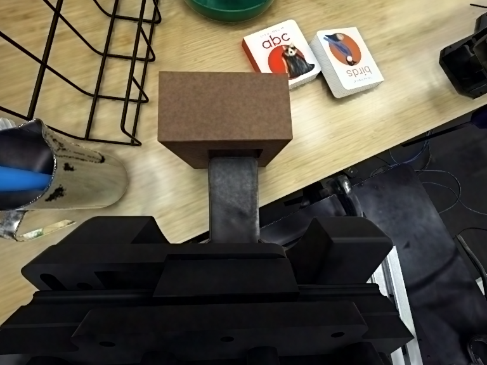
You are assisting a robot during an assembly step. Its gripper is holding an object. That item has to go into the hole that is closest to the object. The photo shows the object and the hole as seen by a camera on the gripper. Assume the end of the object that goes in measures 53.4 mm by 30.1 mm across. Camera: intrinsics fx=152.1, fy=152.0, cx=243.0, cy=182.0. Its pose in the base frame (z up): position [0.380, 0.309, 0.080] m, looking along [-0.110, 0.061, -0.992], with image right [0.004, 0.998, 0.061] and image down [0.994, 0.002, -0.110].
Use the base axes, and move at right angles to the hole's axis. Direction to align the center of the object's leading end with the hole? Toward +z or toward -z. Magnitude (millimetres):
Can't tell exactly from this view: somewhere between 12 mm +z and 26 mm +z. A closer look or another angle would help.
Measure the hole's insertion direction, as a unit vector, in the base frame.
[-1.00, -0.04, 0.00]
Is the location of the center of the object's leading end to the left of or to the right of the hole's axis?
left
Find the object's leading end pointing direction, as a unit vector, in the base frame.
[-1.00, -0.03, -0.06]
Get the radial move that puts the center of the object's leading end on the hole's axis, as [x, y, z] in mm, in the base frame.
[-0.1, 2.1, 15.2]
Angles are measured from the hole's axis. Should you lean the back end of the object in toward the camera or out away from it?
away
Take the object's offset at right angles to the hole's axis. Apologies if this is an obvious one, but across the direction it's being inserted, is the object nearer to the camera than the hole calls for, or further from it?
further
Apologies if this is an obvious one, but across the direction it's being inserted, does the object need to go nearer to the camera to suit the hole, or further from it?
nearer
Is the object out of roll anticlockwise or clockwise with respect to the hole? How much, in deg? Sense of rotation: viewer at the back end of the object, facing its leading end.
0°
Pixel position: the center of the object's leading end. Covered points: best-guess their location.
(232, 159)
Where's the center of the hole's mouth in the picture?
(234, 154)
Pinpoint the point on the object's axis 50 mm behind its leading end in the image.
(233, 205)
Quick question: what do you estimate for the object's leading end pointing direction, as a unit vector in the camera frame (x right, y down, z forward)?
[-0.04, -0.99, 0.16]
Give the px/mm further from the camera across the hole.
0.3
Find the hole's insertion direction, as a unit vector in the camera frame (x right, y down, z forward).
[-0.04, -0.99, 0.11]
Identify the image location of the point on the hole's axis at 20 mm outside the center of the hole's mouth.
(235, 173)
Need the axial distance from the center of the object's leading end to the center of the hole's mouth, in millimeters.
2 mm
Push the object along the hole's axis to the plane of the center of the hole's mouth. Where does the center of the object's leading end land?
(232, 158)
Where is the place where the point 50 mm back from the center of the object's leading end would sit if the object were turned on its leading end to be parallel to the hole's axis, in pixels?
(234, 205)
